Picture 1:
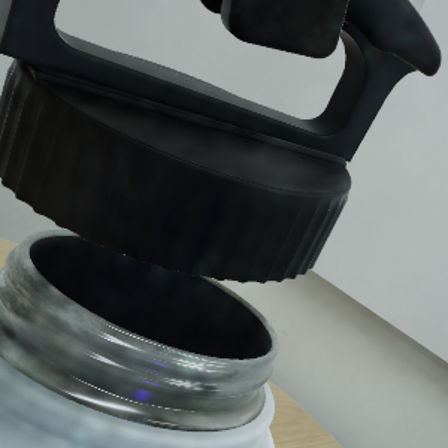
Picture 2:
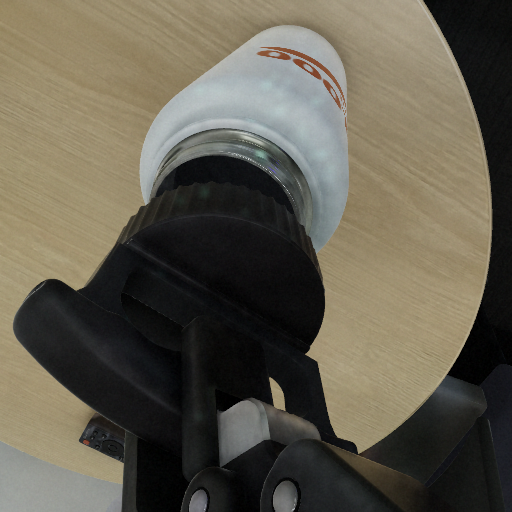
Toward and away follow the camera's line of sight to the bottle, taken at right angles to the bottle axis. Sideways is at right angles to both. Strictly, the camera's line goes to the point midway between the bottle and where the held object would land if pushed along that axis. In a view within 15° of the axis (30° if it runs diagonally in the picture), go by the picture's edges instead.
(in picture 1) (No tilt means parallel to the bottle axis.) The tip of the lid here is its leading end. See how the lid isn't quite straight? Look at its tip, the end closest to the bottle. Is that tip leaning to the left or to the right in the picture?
Right
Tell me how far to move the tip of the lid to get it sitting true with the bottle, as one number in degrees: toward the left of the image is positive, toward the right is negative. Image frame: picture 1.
6°
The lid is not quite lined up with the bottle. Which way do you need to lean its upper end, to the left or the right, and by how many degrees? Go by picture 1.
To the right, 6°
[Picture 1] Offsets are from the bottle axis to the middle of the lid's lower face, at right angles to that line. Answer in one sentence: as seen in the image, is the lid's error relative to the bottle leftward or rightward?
Its error is leftward.
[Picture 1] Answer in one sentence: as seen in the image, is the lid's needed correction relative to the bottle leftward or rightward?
Its needed correction is rightward.
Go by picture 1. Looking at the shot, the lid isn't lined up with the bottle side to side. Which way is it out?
Left
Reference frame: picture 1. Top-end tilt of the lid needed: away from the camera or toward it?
The top end needs tilting 9° away from the camera.
